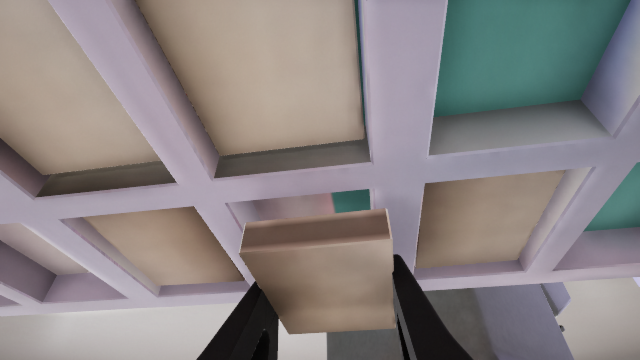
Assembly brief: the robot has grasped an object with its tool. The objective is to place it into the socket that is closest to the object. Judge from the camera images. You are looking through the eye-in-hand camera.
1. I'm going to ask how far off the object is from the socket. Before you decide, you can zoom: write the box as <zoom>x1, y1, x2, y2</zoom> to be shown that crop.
<zoom>190, 30, 520, 360</zoom>
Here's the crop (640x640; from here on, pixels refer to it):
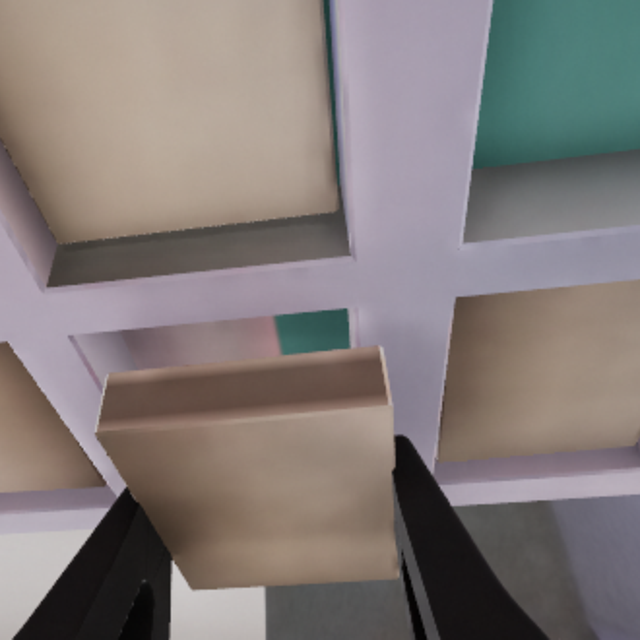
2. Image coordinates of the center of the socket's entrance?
(242,424)
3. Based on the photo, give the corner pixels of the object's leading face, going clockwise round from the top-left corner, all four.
(105,371), (382,343), (391,524), (194,538)
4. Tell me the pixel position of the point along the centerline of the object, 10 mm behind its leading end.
(270,518)
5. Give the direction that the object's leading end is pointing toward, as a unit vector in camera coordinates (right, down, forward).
[0.01, -0.71, 0.71]
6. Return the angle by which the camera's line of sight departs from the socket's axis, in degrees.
60°
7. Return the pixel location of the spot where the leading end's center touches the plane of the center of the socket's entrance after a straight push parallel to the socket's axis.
(268,419)
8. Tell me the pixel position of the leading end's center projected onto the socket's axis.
(242,465)
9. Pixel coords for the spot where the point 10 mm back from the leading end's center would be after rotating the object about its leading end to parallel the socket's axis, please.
(271,520)
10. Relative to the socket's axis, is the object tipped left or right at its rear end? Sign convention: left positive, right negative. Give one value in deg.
1
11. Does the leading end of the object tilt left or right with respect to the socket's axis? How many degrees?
Right, 1°
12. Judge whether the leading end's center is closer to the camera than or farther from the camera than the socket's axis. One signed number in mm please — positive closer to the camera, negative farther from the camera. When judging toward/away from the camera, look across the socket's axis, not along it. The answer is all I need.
1.8
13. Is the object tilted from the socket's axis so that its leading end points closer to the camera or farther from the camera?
Farther
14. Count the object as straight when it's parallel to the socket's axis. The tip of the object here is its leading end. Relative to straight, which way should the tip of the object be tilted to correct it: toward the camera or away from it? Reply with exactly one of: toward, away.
toward
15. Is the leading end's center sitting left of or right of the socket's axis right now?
Right
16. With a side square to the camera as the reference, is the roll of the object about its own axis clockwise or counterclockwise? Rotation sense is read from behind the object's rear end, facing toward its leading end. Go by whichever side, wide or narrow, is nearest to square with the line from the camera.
Counterclockwise
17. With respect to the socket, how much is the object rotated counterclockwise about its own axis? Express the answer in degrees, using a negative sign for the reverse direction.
1
